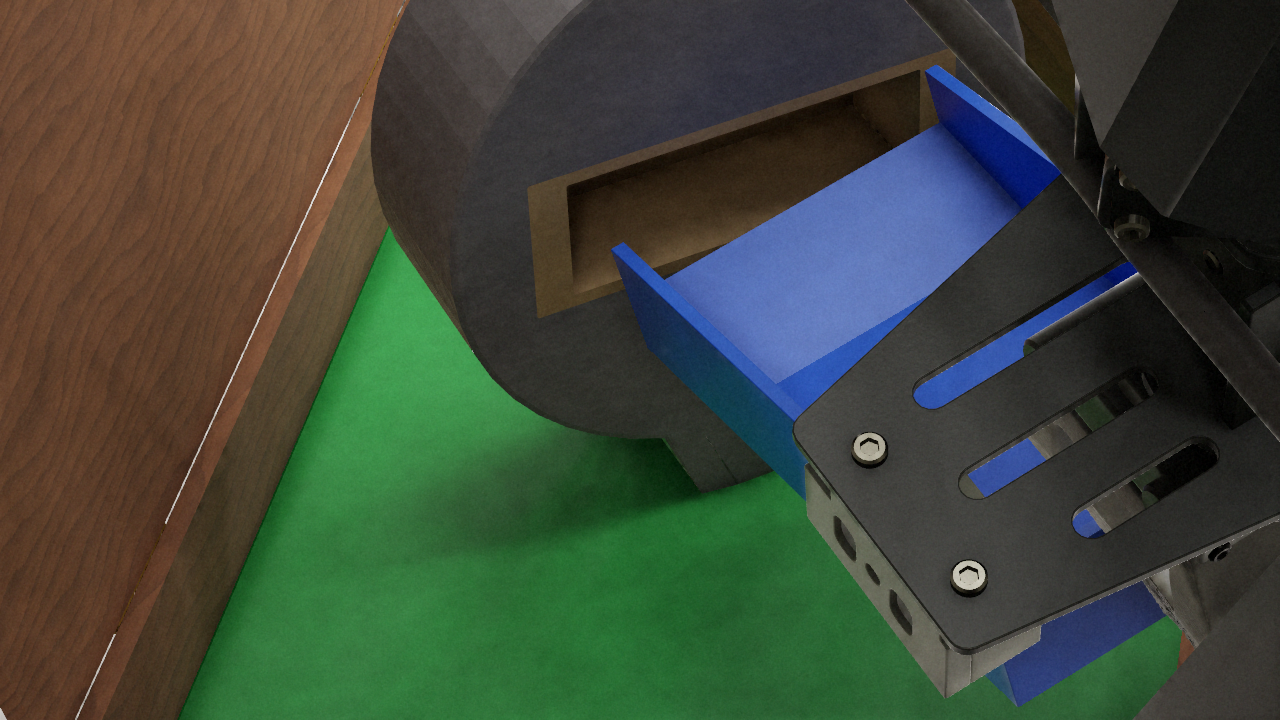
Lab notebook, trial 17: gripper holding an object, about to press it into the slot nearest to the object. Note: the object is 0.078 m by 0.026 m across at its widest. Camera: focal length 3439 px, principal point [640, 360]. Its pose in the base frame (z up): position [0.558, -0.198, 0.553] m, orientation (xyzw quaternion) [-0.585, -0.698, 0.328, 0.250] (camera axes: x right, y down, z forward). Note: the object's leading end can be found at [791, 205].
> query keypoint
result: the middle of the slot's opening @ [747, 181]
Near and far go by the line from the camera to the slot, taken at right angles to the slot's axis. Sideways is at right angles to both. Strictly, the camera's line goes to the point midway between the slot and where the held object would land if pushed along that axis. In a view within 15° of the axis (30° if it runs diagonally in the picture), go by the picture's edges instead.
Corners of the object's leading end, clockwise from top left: [609, 248], [936, 63], [965, 164], [647, 347]
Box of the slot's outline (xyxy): [566, 69, 920, 295]
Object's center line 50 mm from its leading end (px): [918, 312]
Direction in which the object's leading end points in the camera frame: [-0.45, -0.44, 0.77]
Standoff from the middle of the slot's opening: 14 mm
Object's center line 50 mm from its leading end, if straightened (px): [912, 349]
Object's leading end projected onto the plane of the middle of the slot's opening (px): [760, 168]
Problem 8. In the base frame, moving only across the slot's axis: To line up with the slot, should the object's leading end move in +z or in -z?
-z
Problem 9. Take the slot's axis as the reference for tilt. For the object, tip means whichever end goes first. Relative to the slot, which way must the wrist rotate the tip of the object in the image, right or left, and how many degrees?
Right, 6.2 degrees
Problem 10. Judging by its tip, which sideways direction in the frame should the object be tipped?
Right
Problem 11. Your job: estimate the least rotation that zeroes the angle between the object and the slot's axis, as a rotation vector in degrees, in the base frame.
[-6, 8, -2]
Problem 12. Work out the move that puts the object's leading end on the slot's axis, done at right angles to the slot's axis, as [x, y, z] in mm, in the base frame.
[1.8, -2.4, -2.4]
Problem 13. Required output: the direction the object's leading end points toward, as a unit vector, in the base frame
[-0.77, -0.62, -0.16]
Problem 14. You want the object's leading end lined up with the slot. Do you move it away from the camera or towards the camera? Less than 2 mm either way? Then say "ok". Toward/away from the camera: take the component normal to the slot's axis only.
ok
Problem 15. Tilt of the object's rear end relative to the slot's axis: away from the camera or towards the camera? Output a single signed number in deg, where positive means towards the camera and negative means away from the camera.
7.3
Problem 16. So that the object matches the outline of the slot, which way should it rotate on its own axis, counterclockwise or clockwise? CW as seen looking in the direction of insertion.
Clockwise
